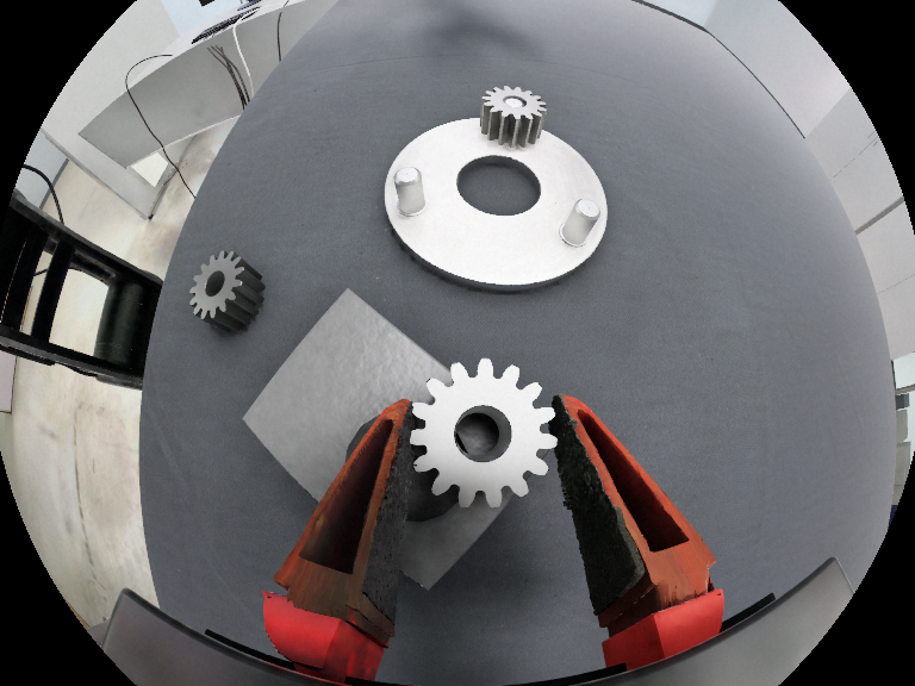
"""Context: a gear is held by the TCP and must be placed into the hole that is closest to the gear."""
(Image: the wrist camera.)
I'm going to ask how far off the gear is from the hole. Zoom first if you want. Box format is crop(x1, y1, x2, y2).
crop(220, 226, 680, 686)
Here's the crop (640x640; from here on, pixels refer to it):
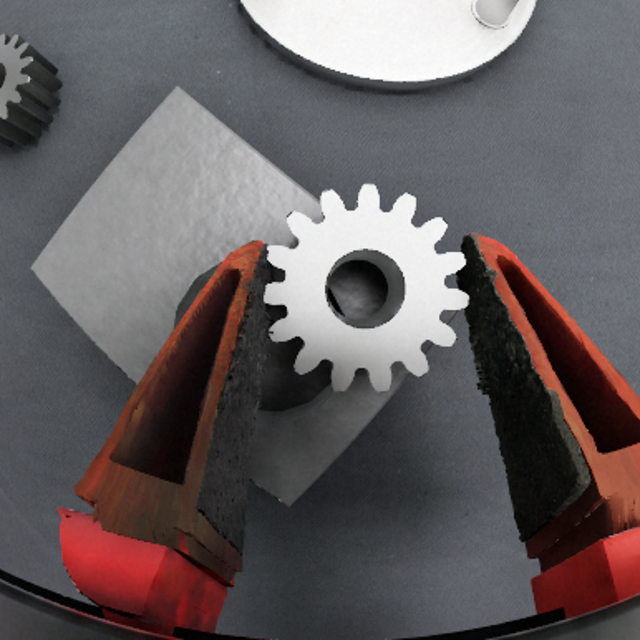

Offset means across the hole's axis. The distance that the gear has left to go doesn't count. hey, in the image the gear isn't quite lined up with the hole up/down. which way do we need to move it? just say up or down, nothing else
down

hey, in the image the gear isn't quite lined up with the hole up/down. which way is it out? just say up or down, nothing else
up

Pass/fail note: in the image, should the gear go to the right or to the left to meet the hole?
To the left

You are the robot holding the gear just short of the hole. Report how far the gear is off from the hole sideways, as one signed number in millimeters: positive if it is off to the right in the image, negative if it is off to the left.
+25.0 mm

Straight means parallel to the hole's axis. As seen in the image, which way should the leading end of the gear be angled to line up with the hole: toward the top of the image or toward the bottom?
top

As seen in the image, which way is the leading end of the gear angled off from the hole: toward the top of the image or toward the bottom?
bottom
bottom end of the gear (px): (357, 289)
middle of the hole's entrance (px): (258, 343)
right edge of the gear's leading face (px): (441, 287)
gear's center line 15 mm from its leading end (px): (361, 289)
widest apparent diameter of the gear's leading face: 167 px
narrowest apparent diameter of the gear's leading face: 165 px
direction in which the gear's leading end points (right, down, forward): [0.00, 0.28, 0.96]
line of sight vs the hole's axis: 12°
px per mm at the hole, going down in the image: 3.8
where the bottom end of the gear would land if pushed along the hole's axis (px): (357, 289)
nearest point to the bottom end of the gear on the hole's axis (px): (257, 344)
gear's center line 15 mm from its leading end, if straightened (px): (362, 291)
